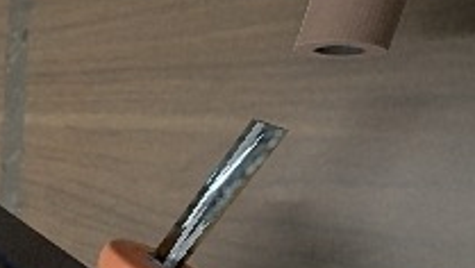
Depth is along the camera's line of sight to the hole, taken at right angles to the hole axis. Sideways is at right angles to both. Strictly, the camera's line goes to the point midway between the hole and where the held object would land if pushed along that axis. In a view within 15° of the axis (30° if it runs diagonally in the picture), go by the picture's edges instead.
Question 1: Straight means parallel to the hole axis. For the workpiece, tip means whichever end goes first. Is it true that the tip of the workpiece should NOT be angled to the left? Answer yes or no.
no

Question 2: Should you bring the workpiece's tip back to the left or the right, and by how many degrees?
The left, 16°

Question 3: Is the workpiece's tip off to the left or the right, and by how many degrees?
The right, 16°

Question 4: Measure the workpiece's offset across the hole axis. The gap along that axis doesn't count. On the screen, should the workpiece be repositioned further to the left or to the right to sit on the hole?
It should be repositioned further to the right.

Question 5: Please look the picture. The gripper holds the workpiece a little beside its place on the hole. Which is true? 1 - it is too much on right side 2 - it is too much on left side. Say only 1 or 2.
2

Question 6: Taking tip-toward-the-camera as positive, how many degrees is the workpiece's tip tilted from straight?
12 degrees

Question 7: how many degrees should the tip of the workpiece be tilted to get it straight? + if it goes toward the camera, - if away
-12°

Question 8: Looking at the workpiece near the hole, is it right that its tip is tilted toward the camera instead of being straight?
Yes
